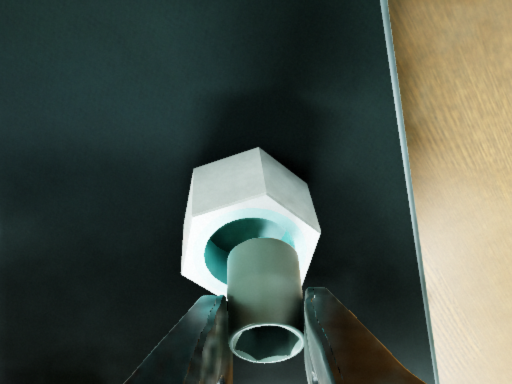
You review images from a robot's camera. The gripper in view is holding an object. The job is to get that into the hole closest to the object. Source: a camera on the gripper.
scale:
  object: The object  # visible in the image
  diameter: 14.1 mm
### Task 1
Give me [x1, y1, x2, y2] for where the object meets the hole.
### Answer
[120, 130, 360, 370]
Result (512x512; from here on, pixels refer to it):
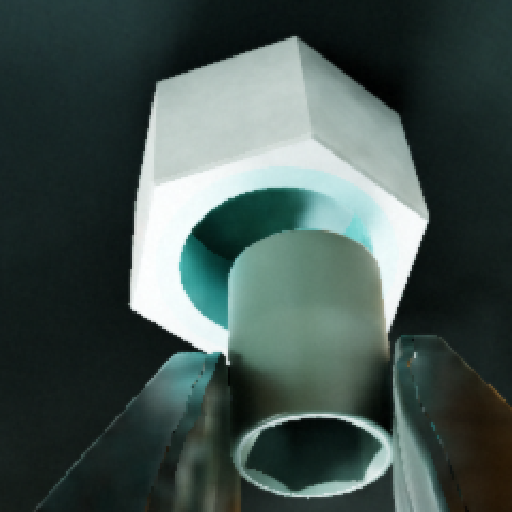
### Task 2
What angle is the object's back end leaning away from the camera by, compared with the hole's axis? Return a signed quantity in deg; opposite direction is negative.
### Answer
+9
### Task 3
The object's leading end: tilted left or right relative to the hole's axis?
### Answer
right
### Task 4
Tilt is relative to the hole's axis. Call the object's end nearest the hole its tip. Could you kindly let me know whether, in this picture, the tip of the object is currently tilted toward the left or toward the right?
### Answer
The tip is tilted toward the right.
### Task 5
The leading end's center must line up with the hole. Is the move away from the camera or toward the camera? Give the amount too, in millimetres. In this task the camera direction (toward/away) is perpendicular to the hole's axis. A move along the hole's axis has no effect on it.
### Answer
away, 3 mm
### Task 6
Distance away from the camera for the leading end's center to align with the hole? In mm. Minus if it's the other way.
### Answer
+3
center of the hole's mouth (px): (277, 266)
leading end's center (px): (304, 275)
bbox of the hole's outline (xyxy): [179, 187, 374, 337]
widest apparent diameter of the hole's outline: 196 px
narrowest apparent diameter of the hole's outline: 150 px
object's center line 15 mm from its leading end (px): (311, 415)
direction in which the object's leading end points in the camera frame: [-0.03, -0.68, 0.73]
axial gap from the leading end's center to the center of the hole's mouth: 5 mm
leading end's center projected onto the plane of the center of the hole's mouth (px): (300, 242)
